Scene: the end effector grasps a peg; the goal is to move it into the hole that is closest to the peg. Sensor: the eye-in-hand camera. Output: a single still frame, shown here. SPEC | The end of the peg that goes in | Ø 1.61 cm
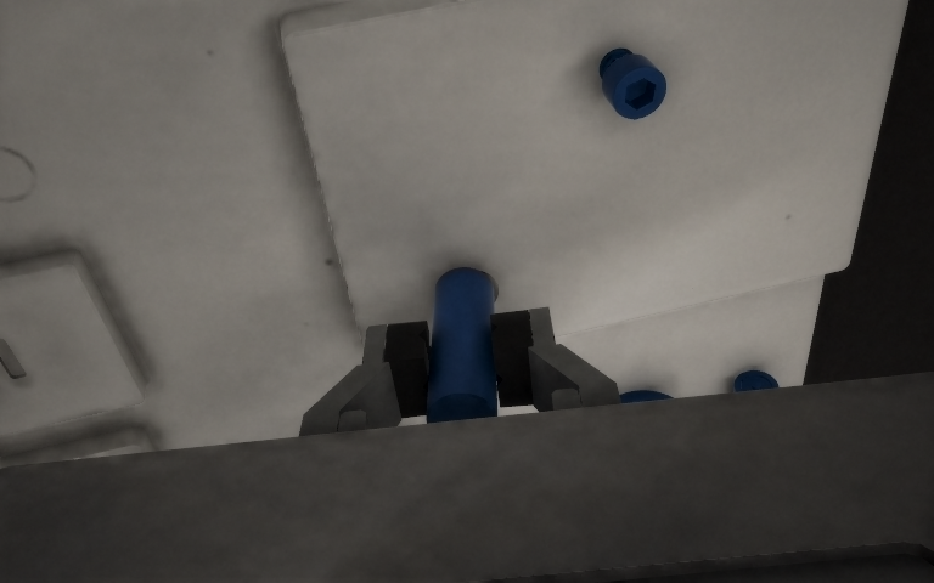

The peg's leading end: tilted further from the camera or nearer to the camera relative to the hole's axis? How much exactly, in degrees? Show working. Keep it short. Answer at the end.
Leading end at [464, 290]
30 mm back along its center line: [463, 362]
If it were straight, that would be at [489, 364]
The difference has a component of 8.8 px nearer to the camera
At about 2.93 px/mm, that's 8.8 / 2.93 = 3.0 mm
Its tail end leans asin(3.0 / 30) = 6° that way, so its leading end points further from the camera
Answer: Further, 6°

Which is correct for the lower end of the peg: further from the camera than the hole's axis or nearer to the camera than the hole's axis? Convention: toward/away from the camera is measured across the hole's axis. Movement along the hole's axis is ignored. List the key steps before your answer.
Leading end at [464, 290], hole at [469, 295]
Gap along the axis ≈ 3.5 mm
Pushed straight in, it lands at [461, 283]
Its miss has a component of 13.8 px nearer to the camera
Scale that way ≈ 2.78 px/mm
Offset = 13.8 / 2.78 = 5.0 mm
Answer: Nearer

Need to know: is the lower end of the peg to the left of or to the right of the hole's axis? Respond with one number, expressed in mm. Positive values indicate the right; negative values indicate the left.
-0.8
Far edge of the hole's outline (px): [476, 316]
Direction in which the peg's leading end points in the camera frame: [0.01, -0.58, 0.82]
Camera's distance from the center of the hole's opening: 23.3 cm
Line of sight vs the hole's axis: 40°
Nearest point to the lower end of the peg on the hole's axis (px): [471, 302]
